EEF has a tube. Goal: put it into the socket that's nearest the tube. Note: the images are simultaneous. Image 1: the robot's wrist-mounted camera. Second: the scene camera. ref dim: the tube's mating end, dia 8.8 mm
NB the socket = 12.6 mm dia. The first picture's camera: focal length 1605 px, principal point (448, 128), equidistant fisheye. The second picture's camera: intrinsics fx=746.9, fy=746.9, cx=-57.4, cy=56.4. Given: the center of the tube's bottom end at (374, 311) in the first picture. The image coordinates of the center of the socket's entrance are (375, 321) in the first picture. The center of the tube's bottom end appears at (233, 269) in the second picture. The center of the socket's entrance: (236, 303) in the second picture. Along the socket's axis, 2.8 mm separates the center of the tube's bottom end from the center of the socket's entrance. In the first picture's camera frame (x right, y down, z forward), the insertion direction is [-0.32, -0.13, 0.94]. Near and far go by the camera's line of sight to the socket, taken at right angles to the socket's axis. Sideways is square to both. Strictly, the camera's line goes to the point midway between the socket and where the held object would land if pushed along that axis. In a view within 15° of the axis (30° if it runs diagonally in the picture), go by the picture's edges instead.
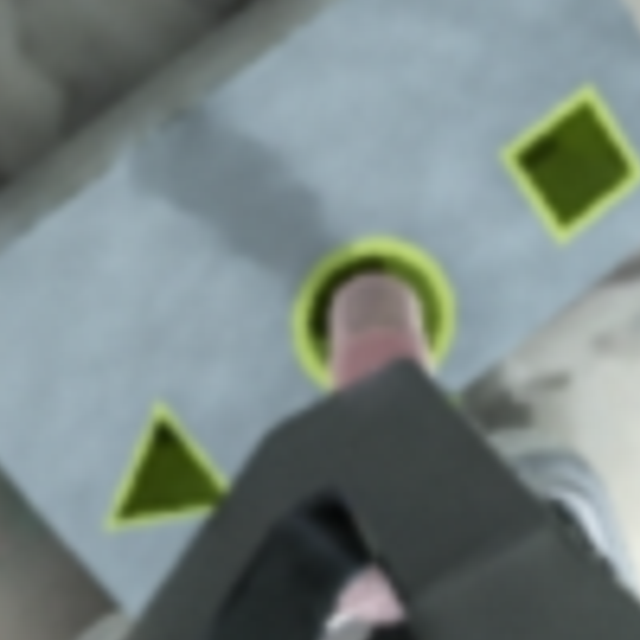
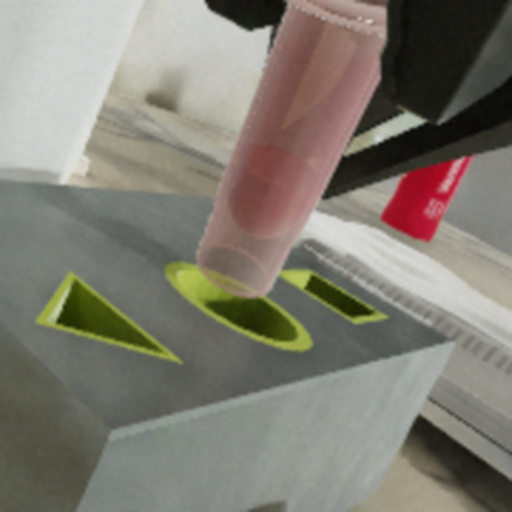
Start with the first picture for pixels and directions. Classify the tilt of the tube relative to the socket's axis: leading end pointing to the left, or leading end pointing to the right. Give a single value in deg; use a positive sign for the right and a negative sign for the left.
12

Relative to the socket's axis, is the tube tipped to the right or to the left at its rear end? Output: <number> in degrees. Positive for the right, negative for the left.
-12

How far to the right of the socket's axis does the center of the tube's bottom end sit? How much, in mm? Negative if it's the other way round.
-1

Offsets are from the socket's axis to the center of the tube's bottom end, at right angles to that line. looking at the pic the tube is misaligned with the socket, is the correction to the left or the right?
to the right

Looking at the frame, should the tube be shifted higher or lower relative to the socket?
Lower

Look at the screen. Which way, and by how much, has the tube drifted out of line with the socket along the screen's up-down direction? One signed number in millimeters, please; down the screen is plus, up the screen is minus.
-2 mm

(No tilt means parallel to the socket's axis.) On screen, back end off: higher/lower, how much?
Lower, 18°
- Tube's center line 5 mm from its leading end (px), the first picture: (378, 341)
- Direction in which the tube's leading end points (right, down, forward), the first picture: [-0.09, -0.43, 0.90]
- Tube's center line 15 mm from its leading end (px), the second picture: (284, 154)
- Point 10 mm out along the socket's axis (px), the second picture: (276, 217)
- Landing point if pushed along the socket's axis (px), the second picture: (222, 292)
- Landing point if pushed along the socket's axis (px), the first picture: (366, 303)
